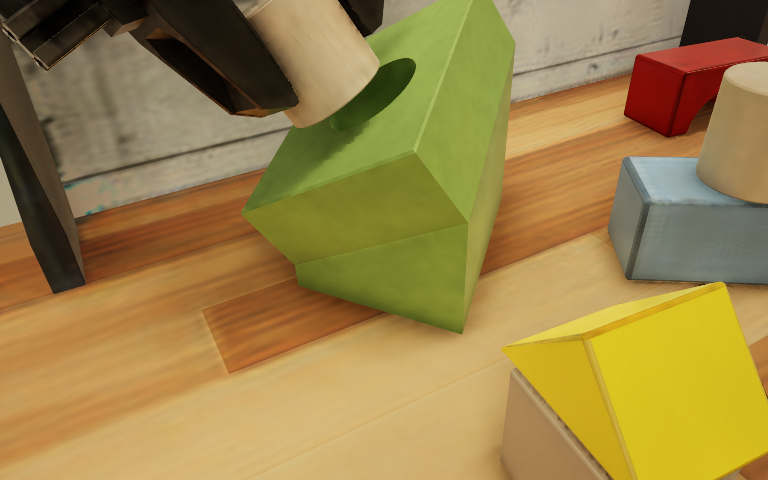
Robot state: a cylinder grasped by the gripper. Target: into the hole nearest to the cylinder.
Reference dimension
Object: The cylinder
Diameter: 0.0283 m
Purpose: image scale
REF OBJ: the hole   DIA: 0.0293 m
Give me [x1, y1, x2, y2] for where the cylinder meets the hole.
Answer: [170, 0, 460, 290]
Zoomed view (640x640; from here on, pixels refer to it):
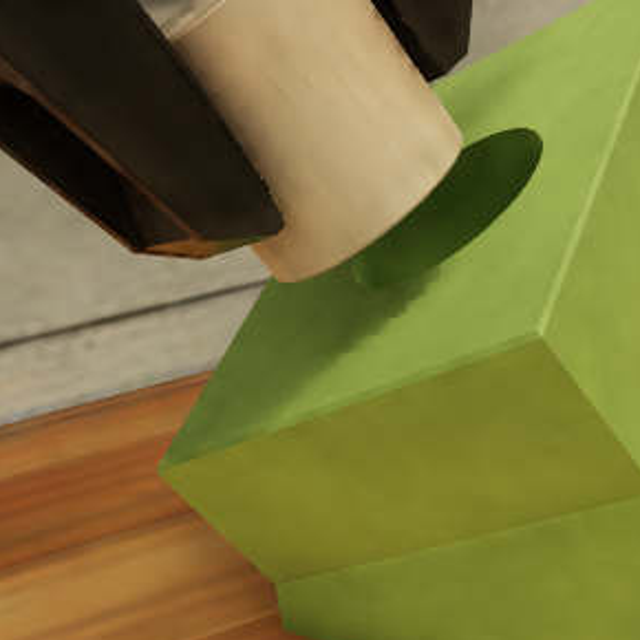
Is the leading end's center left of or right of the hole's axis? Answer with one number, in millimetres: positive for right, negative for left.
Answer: -7.5
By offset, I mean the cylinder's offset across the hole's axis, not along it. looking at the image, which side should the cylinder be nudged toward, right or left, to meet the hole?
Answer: right
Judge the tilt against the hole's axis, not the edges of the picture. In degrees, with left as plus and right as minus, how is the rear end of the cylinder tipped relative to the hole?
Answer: -2°
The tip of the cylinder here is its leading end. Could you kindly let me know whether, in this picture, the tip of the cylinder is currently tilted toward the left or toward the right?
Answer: The tip is tilted toward the left.
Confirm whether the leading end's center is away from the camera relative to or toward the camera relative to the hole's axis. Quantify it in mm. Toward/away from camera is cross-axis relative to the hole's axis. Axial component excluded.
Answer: toward, 4.5 mm
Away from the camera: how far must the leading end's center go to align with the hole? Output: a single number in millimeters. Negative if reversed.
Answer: 4.5
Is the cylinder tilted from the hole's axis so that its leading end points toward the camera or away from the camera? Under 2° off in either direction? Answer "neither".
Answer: toward
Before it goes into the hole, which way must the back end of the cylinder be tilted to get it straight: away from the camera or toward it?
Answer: The back end must be tilted 4° toward the camera.
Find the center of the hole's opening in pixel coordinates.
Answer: (445, 206)
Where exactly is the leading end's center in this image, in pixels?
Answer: (368, 207)
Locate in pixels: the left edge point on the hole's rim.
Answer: (355, 279)
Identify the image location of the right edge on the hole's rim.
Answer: (536, 131)
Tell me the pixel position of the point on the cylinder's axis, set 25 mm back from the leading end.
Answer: (234, 28)
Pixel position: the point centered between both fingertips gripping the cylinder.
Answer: (329, 151)
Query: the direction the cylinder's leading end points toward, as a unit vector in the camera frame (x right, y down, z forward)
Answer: [0.56, 0.68, 0.47]
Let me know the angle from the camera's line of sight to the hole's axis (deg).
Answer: 70°
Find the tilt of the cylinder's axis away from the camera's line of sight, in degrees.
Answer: 76°
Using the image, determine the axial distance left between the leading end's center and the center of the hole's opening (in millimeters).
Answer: 7.6 mm
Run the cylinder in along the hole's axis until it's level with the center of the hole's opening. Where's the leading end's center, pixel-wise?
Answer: (405, 254)
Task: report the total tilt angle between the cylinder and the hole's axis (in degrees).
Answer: 4°
